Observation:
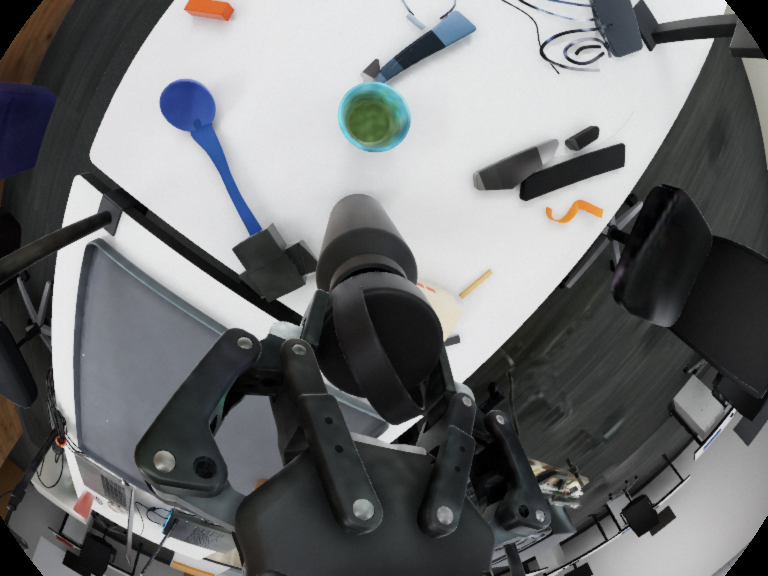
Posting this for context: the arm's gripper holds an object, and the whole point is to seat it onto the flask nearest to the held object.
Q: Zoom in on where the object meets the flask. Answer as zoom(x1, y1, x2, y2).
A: zoom(240, 210, 480, 450)
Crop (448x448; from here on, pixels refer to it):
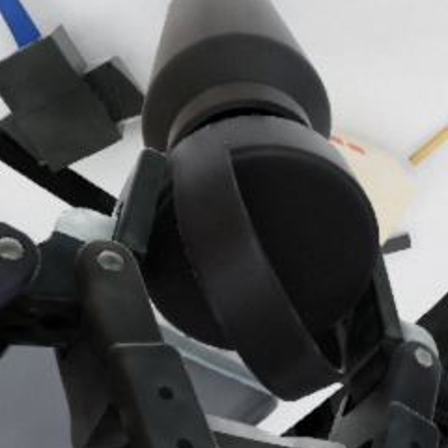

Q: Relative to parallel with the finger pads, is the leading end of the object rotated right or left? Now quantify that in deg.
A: 0 degrees

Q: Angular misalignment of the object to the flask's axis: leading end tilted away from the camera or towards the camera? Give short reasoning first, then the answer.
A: If it were straight, the object would be seen about 33° from end-on
It's seen about 29° from end-on
Its back end leans 33 - 29 = 4° towards the camera, so its leading end points away from the camera
So: away

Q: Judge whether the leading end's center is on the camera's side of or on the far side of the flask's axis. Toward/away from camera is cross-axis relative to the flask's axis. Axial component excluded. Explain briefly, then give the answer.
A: Leading end at (252, 217), flask at (245, 173)
Gap along the axis ≈ 31.0 mm
Pushed straight on, it lands at (244, 166)
Its miss has a component of 7.1 px towards the camera
Scale that way ≈ 2.73 px/mm
Offset = 7.1 / 2.73 = 2.6 mm
So: camera's side
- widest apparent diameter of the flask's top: 159 px
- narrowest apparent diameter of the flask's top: 139 px
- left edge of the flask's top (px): (166, 187)
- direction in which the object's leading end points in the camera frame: [-0.12, -0.37, 0.92]
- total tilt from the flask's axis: 4 degrees
